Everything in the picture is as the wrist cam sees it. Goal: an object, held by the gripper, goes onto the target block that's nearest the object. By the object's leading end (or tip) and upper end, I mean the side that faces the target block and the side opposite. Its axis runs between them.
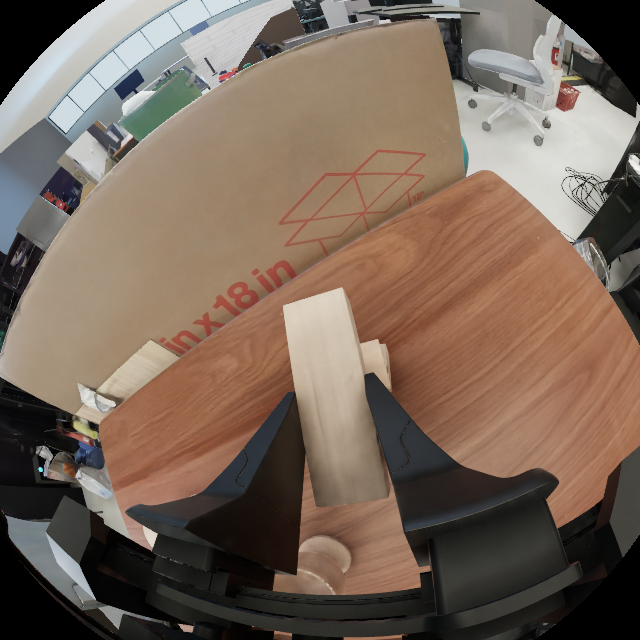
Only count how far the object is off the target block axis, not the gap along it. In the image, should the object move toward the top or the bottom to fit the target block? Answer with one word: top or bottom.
top
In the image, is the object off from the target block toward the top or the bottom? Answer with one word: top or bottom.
bottom
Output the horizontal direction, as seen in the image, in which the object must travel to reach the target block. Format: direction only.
right
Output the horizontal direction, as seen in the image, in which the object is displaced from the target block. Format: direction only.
left
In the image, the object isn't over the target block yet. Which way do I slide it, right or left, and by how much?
Right, 5.2 mm
